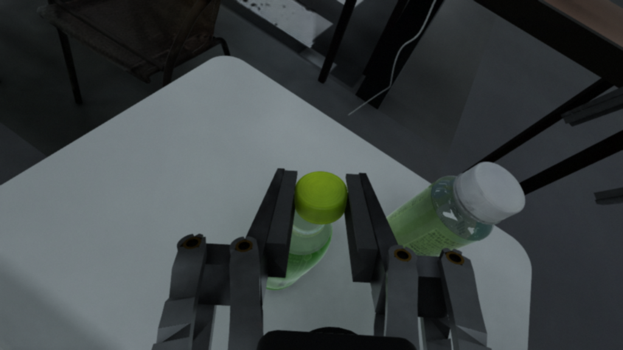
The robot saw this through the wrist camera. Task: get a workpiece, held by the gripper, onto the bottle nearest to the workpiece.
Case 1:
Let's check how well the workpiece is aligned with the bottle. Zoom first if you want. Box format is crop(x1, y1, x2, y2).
crop(250, 160, 360, 270)
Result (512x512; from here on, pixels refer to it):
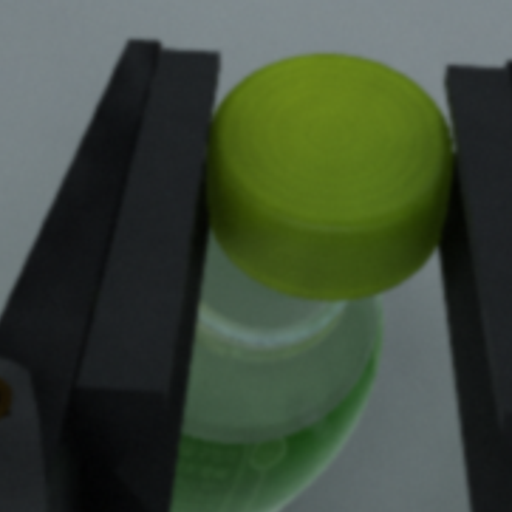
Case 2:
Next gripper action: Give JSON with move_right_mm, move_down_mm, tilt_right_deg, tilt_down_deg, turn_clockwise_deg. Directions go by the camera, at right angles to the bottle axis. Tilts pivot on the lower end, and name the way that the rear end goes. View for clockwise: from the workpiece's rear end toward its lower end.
{"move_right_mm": -2.1, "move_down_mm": -4.6, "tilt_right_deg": 13, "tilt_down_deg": 14, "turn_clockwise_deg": 0}
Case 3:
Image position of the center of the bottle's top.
[281, 212]
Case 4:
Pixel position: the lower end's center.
[326, 201]
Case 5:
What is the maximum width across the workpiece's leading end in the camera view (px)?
240 px
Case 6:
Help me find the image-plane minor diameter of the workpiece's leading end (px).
186 px
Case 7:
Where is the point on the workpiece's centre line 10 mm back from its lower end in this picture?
[330, 149]
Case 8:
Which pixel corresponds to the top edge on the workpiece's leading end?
[322, 114]
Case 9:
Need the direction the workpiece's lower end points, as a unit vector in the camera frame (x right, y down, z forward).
[-0.03, 0.71, 0.70]
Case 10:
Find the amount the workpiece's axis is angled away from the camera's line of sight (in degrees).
39°
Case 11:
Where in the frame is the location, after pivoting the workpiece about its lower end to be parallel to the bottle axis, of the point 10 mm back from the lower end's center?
[350, 168]
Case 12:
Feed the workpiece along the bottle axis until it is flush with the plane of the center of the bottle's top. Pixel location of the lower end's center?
[295, 244]
